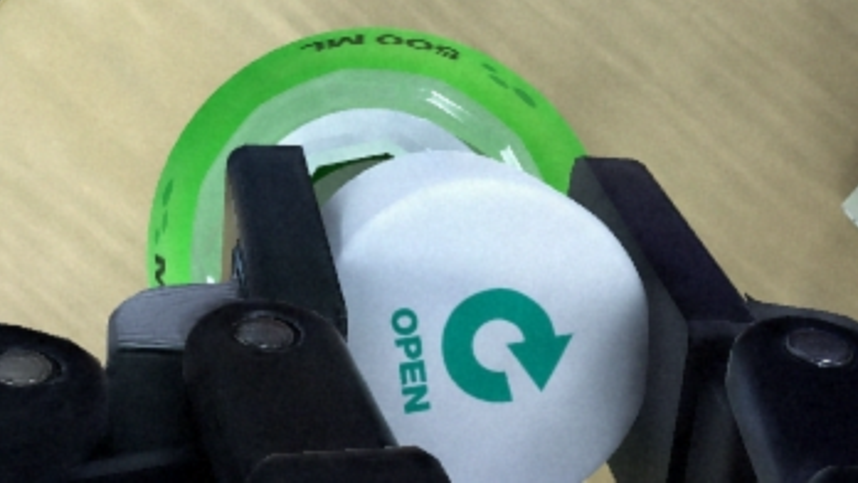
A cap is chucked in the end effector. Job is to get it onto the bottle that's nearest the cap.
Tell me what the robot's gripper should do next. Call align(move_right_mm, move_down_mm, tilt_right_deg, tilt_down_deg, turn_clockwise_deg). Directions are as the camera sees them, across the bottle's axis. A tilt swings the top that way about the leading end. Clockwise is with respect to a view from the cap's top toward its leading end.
align(-7.0, -6.7, -10, -11, 0)
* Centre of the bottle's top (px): (368, 238)
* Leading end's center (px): (439, 300)
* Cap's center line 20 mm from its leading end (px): (484, 344)
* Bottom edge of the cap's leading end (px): (438, 451)
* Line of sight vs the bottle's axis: 2.9 degrees
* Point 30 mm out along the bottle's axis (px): (360, 223)
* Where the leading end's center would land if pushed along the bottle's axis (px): (437, 302)
